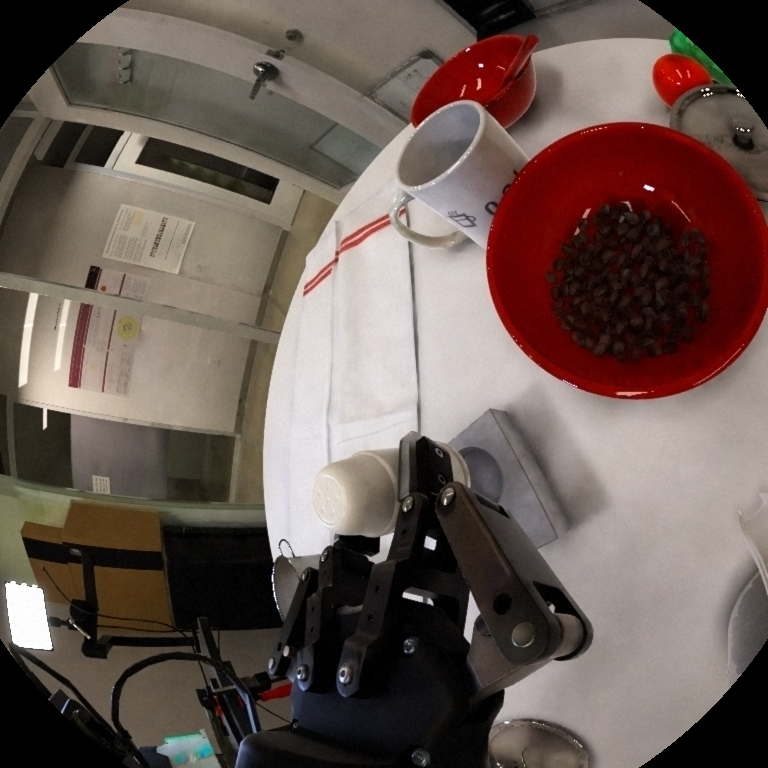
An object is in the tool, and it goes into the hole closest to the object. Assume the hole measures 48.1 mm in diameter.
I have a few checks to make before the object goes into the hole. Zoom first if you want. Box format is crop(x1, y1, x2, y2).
crop(290, 290, 580, 580)
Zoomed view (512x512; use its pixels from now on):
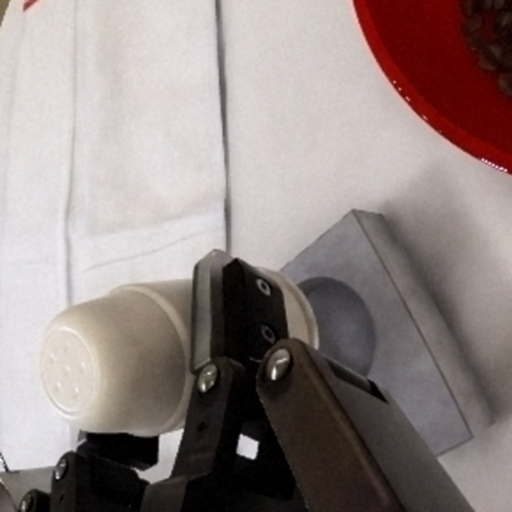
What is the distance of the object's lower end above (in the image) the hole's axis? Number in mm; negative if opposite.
3.4
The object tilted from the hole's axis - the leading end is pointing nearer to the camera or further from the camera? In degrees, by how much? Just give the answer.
further, 8 degrees
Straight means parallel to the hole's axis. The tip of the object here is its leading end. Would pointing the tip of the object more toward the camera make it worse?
No
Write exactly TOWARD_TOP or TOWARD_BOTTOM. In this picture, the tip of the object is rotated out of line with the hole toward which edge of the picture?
TOWARD_TOP
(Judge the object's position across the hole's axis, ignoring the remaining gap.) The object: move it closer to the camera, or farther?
Farther
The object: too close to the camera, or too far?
Too close
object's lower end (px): [254, 338]
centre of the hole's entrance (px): [319, 340]
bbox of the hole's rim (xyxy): [270, 276, 375, 402]
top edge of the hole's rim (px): [312, 277]
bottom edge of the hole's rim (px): [325, 403]
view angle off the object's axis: 34 degrees
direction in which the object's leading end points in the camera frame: [0.67, 0.13, 0.73]
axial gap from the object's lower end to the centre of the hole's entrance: 43.1 mm
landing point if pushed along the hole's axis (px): [330, 329]
